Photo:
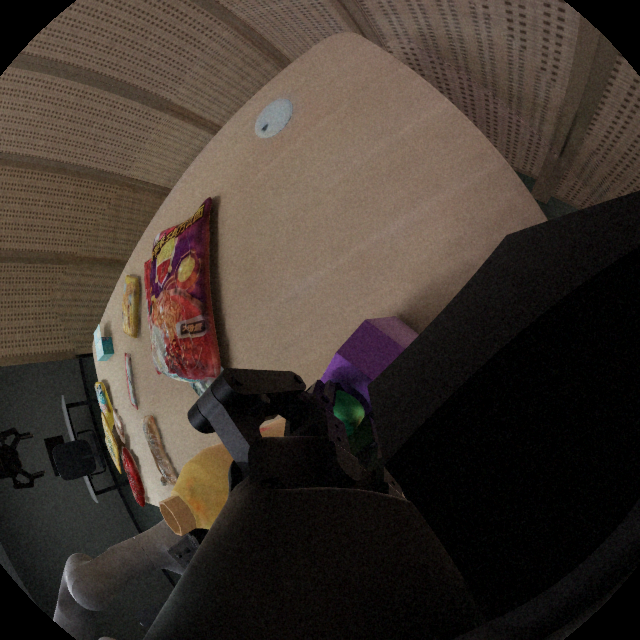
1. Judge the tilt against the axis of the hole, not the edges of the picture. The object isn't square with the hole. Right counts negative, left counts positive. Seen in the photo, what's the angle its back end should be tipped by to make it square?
3°

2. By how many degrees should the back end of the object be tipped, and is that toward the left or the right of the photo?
3°, toward the left.

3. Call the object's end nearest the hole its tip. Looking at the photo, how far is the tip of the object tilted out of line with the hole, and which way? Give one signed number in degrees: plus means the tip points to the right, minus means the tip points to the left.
-3°
